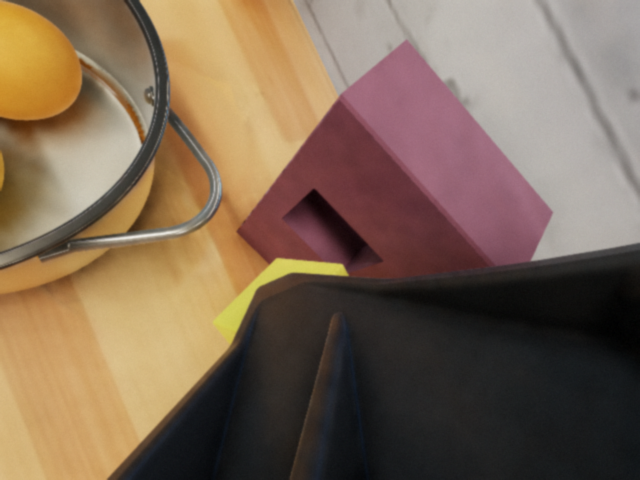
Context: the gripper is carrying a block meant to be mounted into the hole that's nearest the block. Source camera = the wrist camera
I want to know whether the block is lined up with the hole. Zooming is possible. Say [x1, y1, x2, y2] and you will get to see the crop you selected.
[230, 110, 530, 410]
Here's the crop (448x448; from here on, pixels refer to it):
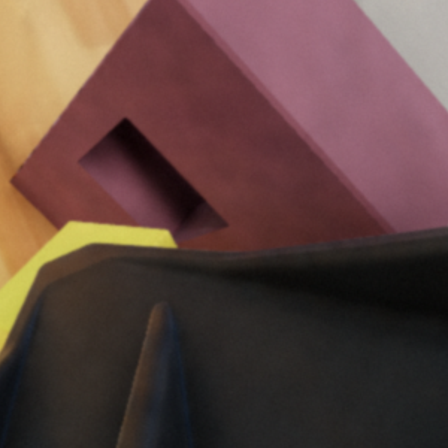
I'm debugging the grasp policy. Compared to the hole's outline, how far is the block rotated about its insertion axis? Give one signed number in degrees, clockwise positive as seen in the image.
24°
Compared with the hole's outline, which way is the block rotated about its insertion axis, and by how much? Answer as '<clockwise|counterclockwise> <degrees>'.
clockwise 24
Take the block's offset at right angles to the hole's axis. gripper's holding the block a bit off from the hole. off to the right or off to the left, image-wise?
to the right
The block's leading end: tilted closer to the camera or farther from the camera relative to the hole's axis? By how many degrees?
farther, 6°
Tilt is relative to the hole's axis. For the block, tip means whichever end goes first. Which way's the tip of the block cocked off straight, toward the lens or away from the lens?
Away
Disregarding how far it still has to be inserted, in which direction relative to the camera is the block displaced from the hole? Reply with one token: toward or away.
toward
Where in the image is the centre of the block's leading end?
[145, 277]
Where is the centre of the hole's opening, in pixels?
[146, 190]
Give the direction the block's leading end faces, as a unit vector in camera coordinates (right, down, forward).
[0.58, -0.61, 0.54]
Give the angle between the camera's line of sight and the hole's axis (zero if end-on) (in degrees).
62°
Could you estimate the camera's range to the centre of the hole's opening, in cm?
12.6 cm
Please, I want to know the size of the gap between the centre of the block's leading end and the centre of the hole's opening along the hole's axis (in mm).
19.9 mm
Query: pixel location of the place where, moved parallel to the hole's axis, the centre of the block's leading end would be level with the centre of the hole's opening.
[197, 212]
